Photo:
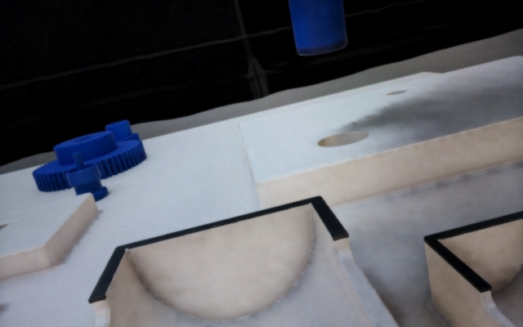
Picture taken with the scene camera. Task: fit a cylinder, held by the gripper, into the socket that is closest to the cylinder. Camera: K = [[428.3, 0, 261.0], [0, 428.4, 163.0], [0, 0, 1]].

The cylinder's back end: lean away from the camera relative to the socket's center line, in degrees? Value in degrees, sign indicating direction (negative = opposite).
-8

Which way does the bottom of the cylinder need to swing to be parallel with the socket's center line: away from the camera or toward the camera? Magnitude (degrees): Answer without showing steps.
Toward, 8 degrees
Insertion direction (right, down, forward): [0.22, 0.94, 0.26]
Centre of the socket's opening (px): (342,138)
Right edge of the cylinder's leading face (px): (347,44)
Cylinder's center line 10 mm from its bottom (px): (317,17)
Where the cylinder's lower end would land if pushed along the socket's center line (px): (338,137)
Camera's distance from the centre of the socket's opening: 14.5 cm
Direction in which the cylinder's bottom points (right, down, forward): [0.20, 0.90, 0.39]
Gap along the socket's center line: 2.96 cm

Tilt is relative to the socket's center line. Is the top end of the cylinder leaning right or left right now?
Right
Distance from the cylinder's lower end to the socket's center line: 0.26 cm
